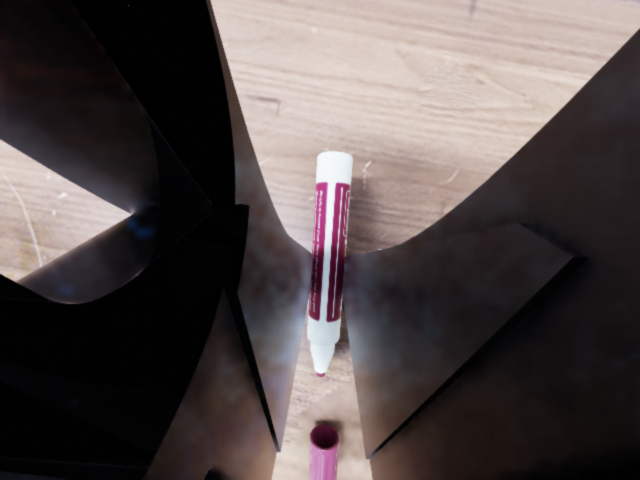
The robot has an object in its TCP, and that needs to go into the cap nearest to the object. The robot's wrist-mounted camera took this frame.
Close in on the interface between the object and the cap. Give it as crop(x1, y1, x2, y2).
crop(170, 230, 420, 480)
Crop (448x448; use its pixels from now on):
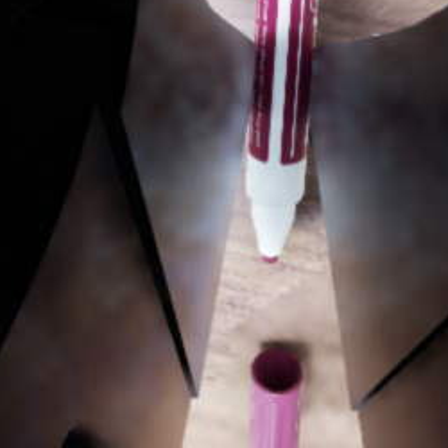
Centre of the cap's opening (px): (277, 369)
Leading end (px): (269, 262)
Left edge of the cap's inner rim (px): (254, 367)
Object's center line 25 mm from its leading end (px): (274, 186)
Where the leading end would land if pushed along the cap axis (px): (262, 387)

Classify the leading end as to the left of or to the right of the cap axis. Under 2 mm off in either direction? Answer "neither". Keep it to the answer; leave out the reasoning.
Left

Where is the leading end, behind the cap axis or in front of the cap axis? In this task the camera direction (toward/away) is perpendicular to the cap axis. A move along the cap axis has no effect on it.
In front

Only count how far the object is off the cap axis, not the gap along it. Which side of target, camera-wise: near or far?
Near.

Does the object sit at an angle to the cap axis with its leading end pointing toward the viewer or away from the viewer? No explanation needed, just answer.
Away

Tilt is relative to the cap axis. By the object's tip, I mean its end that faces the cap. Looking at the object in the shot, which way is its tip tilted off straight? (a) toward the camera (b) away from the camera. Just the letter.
b
